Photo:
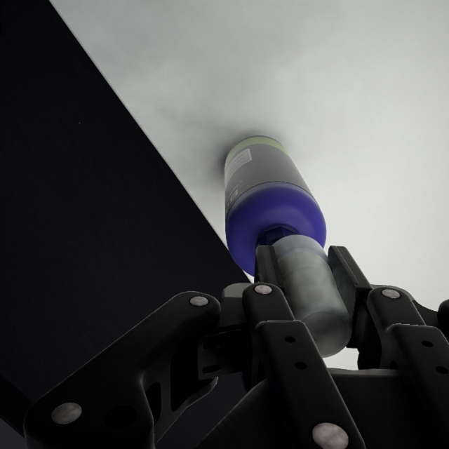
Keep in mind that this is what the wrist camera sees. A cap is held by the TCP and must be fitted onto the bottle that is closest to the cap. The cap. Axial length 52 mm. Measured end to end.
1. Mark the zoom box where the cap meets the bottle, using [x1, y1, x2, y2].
[140, 160, 390, 410]
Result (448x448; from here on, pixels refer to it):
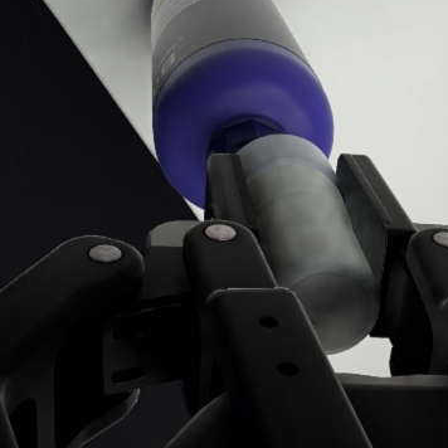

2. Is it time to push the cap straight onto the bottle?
No. Tilt the cap's back end 3 deg to the far side, pivoting on its leading end. Shift the cap 4.4 mm left and 3.4 mm to the far side. Then push it straight on.
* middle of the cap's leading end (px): x=277, y=185
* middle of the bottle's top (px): x=254, y=173
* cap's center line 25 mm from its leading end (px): x=297, y=237
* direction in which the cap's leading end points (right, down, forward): [0.00, -0.32, 0.95]
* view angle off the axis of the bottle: 27 deg
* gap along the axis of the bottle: 15.4 mm
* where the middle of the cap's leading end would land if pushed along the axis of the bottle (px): x=267, y=156
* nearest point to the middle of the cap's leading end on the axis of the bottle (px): x=262, y=203
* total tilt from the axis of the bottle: 3 deg
